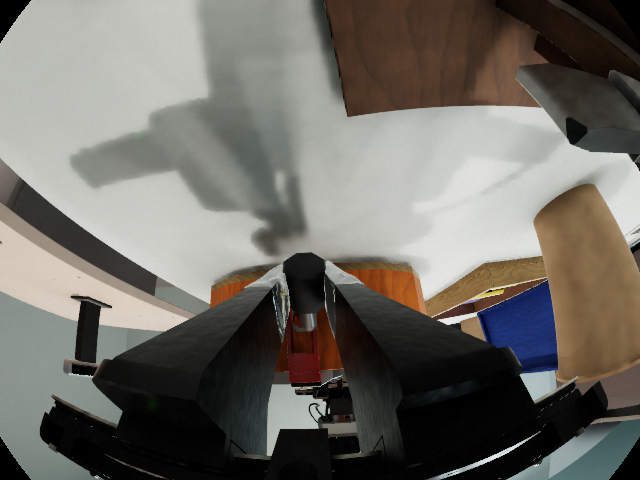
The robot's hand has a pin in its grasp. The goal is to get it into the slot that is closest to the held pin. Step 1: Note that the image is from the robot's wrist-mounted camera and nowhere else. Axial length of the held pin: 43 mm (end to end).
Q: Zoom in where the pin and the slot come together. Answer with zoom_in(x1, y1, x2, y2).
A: zoom_in(250, 260, 350, 360)
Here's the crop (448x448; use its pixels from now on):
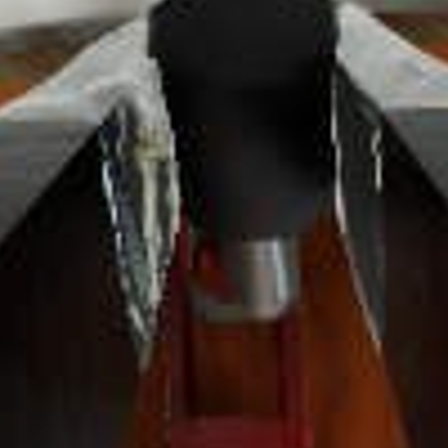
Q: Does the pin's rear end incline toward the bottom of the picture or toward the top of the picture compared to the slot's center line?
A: up
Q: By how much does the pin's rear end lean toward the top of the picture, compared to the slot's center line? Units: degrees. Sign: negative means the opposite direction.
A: 28
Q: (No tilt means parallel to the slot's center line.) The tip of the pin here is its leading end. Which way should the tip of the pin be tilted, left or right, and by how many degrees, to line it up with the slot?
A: Right, 5 degrees
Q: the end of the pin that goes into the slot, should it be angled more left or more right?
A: right
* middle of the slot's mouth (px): (231, 314)
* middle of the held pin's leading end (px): (265, 302)
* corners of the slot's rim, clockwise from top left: (184, 216), (269, 209), (281, 415), (193, 420)
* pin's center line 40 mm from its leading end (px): (243, 43)
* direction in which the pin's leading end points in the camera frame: [0.02, 0.81, 0.59]
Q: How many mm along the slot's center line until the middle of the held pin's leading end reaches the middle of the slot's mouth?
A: Hard to tell when looking along the axis: roughly 0 to 11 mm. A look from the side would settle it.
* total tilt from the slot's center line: 28 degrees
